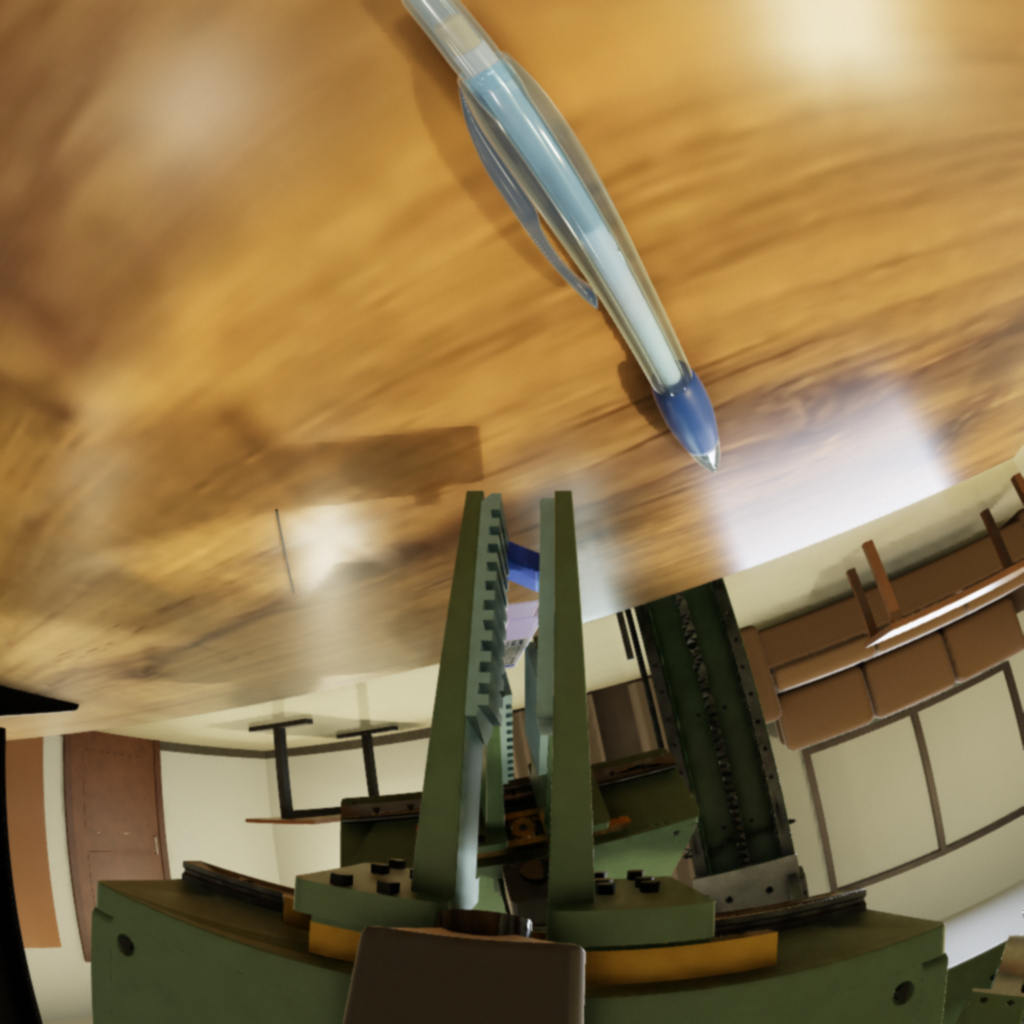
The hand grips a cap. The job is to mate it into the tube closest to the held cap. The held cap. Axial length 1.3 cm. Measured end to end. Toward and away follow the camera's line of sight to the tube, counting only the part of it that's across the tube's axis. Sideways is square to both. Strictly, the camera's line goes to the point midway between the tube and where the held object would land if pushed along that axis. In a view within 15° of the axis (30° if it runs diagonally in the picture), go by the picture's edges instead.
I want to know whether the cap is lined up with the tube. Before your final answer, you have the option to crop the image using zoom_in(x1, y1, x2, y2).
zoom_in(460, 540, 580, 660)
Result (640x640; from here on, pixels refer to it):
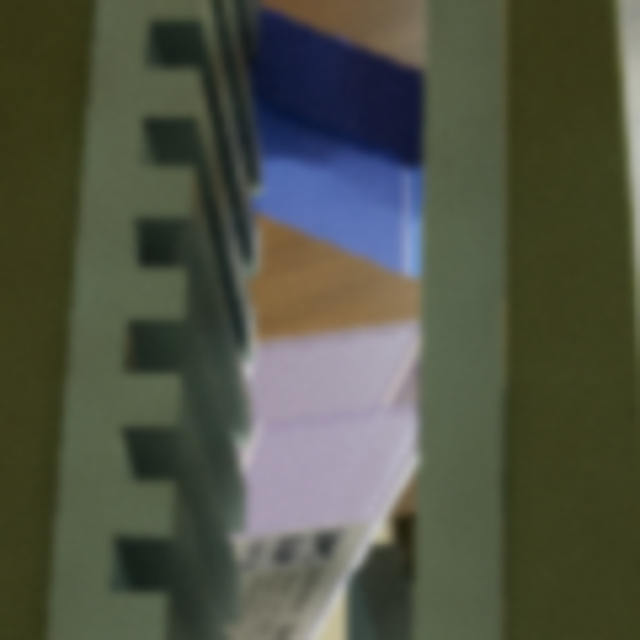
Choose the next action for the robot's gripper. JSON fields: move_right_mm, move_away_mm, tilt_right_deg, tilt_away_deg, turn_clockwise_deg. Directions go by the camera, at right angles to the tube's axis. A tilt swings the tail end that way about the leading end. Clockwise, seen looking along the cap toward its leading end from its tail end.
{"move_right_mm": 2.4, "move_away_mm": -5.2, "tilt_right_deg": 12, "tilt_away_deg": -4, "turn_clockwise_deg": -38}
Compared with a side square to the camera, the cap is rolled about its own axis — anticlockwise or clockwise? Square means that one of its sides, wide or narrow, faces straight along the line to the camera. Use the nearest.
Clockwise
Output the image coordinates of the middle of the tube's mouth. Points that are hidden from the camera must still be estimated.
(342, 375)
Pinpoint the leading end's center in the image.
(349, 219)
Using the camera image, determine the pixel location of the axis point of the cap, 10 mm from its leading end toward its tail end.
(337, 113)
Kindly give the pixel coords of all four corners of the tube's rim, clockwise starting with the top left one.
(241, 352), (429, 327), (443, 398), (254, 424)
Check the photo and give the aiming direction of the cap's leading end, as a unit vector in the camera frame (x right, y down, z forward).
[0.08, 0.58, 0.81]
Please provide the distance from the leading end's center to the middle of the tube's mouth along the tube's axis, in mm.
6.7
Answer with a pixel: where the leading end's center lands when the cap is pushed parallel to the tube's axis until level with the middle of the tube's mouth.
(333, 266)
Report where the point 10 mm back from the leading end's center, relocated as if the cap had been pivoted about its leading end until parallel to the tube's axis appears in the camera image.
(378, 140)
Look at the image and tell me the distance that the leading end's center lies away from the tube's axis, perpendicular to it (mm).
5.8
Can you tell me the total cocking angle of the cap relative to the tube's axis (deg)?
13
